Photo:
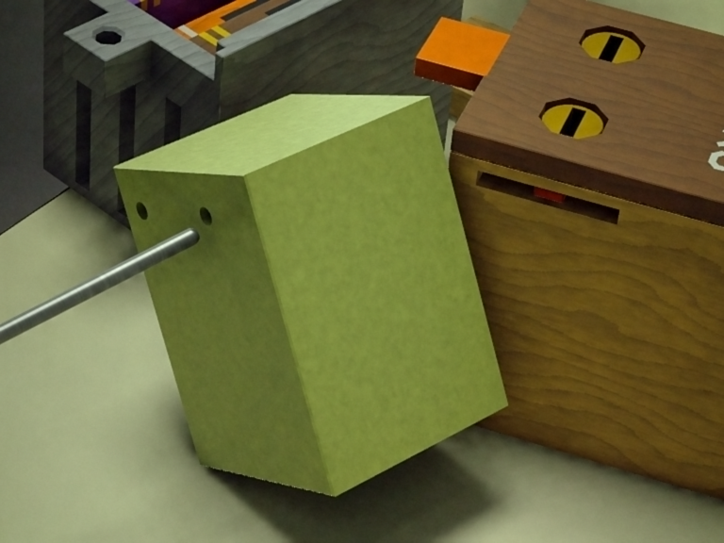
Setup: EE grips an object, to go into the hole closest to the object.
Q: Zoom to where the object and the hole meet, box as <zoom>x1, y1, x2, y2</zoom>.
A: <zoom>100, 170, 240, 310</zoom>
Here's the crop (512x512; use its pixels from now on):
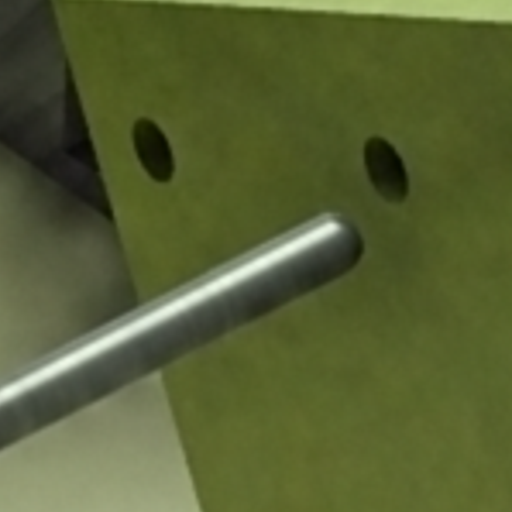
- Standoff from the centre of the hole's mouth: 2.7 mm
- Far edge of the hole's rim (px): (369, 177)
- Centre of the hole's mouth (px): (385, 170)
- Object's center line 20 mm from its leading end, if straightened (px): (120, 335)

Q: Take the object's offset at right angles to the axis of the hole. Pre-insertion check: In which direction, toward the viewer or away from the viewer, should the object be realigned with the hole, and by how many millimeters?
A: Toward the viewer, 2.1 mm

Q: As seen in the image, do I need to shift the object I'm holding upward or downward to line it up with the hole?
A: upward

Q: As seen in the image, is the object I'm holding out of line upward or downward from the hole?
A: downward
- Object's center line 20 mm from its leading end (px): (110, 358)
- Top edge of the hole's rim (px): (371, 136)
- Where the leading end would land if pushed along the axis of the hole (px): (389, 218)
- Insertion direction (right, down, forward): [0.76, -0.36, 0.54]
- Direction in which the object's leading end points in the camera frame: [0.81, -0.43, 0.40]
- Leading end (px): (358, 232)

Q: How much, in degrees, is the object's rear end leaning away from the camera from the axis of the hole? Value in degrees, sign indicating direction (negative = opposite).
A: 9
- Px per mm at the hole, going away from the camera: 7.3
